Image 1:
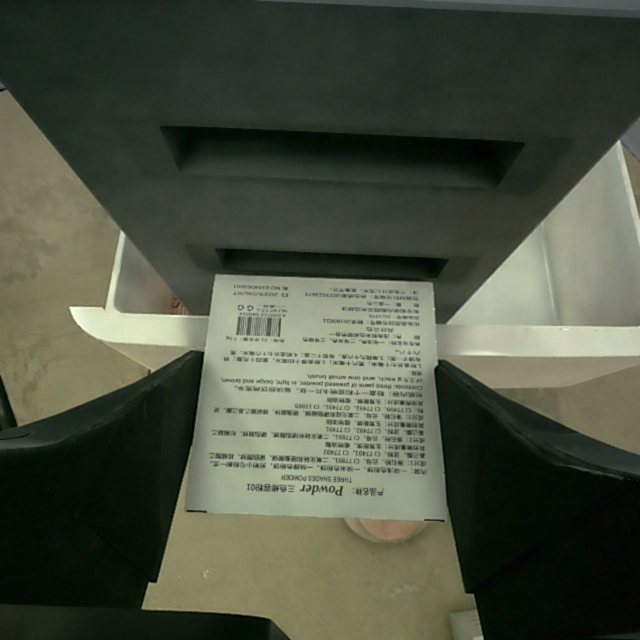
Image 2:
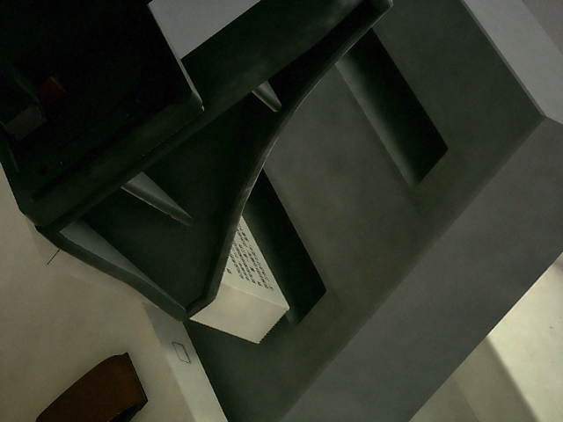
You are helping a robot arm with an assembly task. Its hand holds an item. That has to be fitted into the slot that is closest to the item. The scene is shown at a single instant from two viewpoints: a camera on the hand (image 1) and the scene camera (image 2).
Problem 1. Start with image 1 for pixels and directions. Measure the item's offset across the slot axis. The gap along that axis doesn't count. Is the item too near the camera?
No
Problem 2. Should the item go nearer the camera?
Yes
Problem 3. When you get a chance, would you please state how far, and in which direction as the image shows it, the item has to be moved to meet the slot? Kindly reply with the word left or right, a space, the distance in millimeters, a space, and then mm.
right 2.3 mm
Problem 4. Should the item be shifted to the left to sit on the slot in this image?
No
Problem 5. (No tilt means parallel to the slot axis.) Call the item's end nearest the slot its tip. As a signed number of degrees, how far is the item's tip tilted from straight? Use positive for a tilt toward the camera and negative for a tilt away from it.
-2°
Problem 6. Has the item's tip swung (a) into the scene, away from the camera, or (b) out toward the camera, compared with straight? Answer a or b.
a
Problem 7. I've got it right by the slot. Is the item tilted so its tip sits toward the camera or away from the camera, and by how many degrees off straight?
Tip away from the camera, 2°
